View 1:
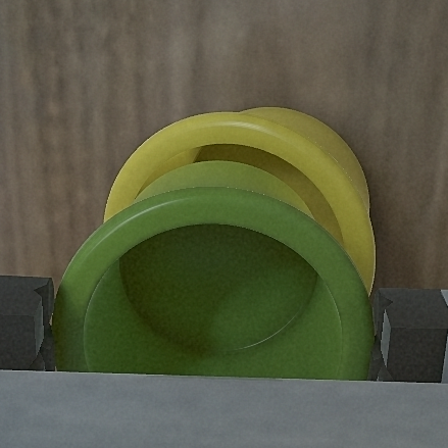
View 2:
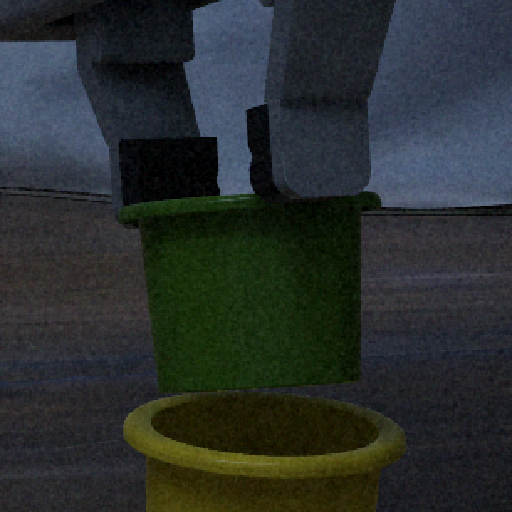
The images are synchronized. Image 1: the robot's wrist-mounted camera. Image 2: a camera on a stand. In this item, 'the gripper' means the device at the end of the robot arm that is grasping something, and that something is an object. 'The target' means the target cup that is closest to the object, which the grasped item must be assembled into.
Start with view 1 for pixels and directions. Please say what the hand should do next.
Swing the object's tail end 15° to the left, pivoting on its leading end. Shift the object 1.9 mm toward the bottom of the picture. Then slide it straight in.
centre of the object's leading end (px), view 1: (219, 260)
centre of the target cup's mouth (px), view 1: (232, 255)
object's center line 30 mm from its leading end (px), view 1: (214, 329)
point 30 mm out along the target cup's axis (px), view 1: (184, 316)
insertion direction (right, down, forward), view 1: [0.25, -0.40, 0.89]
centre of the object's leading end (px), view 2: (259, 387)
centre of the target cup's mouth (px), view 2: (265, 424)
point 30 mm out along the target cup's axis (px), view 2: (273, 273)
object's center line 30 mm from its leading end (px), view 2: (250, 233)
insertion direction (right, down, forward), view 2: [-0.05, 0.98, 0.20]
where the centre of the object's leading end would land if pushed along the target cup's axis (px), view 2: (257, 425)
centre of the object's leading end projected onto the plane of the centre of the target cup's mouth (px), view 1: (230, 246)
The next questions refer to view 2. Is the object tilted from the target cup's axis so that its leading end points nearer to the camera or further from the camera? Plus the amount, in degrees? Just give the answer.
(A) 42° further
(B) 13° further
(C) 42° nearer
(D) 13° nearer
D
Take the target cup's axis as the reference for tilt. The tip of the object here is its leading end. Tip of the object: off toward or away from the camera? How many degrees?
Toward, 13°
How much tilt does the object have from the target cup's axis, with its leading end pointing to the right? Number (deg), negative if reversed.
6
